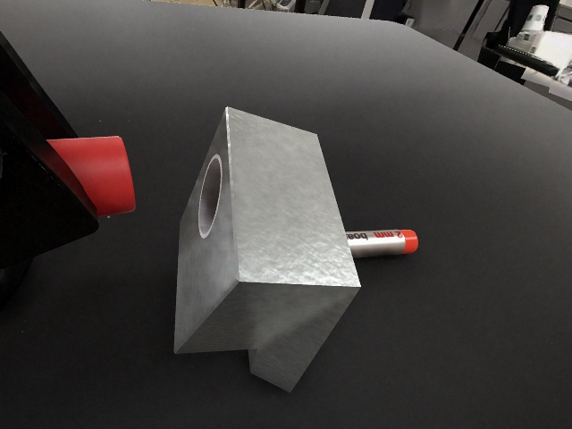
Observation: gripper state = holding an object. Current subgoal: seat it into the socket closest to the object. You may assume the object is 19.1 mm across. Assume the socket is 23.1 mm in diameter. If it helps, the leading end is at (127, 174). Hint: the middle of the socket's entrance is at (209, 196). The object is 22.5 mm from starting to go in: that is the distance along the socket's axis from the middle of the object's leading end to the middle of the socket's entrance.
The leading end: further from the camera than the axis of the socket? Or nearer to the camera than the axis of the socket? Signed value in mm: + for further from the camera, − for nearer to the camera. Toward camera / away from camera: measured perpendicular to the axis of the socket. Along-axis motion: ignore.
-5

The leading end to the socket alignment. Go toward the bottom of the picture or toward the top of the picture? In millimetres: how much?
2 mm down

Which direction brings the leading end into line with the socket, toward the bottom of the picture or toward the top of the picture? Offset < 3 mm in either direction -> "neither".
neither

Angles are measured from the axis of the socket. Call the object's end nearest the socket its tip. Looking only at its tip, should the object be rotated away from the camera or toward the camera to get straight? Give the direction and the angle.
Toward the camera, 6°

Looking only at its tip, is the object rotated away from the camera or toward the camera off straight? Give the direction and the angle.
Away from the camera, 6°

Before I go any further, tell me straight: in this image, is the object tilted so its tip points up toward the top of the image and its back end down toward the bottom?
Yes

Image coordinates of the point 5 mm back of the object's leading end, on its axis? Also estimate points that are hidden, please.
(105, 176)

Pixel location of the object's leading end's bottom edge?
(134, 210)

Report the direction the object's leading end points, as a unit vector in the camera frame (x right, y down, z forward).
[0.84, -0.18, 0.51]

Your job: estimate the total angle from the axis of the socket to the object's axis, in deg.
19
